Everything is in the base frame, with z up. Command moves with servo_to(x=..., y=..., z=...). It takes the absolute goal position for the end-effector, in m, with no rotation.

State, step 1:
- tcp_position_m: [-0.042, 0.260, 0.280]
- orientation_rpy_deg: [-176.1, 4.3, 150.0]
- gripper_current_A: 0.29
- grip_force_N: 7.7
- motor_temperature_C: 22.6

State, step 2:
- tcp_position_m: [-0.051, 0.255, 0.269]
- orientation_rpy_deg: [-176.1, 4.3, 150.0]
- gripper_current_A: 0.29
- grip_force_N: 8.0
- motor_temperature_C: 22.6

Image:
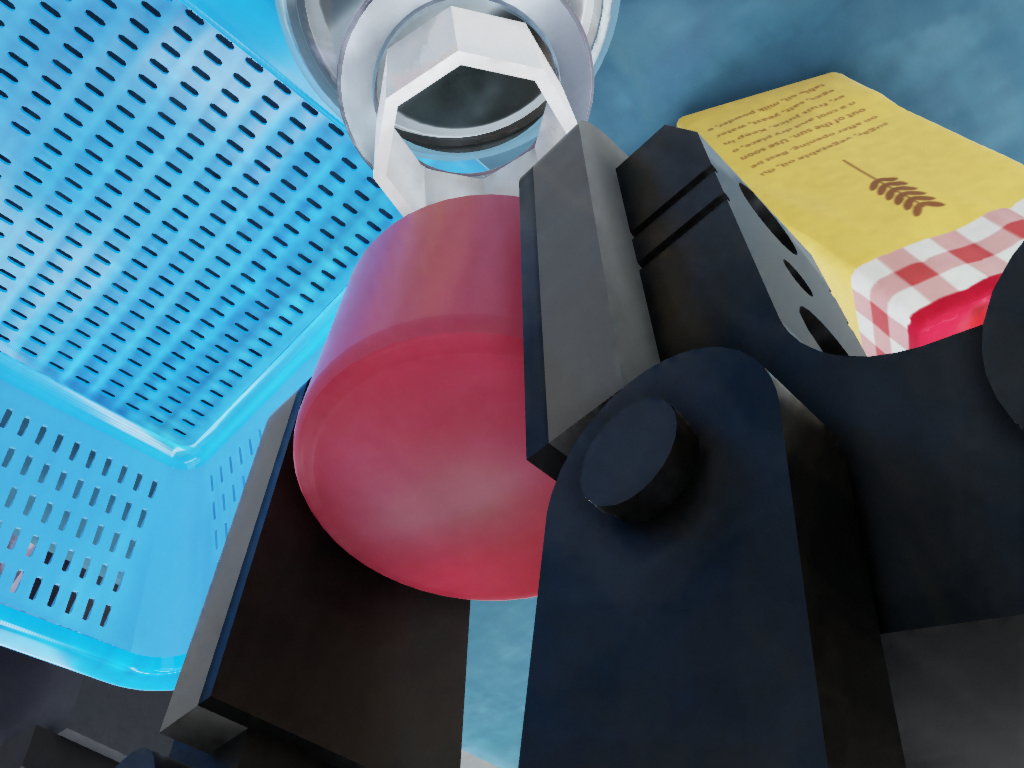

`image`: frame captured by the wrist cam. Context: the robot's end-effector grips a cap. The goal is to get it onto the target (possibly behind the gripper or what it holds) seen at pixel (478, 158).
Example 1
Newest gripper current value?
0.29 A

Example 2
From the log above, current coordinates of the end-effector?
[-0.051, 0.255, 0.269]

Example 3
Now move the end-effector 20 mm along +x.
servo_to(x=-0.031, y=0.255, z=0.269)

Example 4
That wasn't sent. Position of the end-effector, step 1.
[-0.042, 0.260, 0.280]
